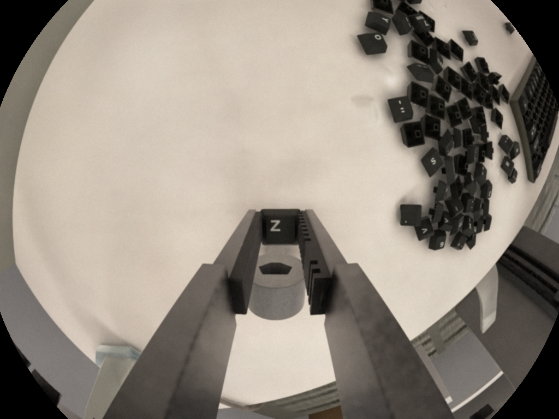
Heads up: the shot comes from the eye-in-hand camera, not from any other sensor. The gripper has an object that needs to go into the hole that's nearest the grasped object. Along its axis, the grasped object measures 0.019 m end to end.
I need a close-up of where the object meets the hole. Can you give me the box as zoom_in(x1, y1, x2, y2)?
zoom_in(200, 170, 360, 330)
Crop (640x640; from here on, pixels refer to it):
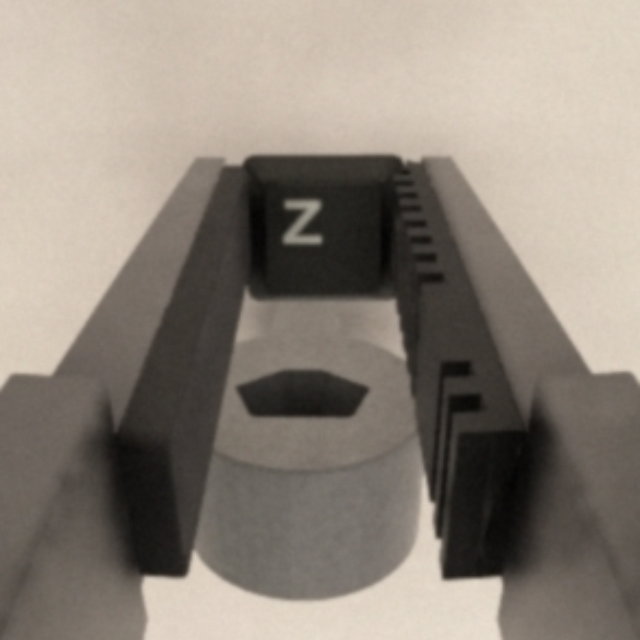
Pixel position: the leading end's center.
(323, 306)
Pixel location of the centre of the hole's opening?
(302, 392)
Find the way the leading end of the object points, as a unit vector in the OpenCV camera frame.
[0.01, 0.96, 0.29]
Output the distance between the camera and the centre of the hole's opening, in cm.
11.7 cm
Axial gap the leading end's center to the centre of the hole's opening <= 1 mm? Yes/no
no
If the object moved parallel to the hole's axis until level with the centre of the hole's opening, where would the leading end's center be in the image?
(322, 434)
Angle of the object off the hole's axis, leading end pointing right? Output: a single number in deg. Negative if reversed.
+1
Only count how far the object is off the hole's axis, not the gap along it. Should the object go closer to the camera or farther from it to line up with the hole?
Farther
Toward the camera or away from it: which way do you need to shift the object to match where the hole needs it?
Away
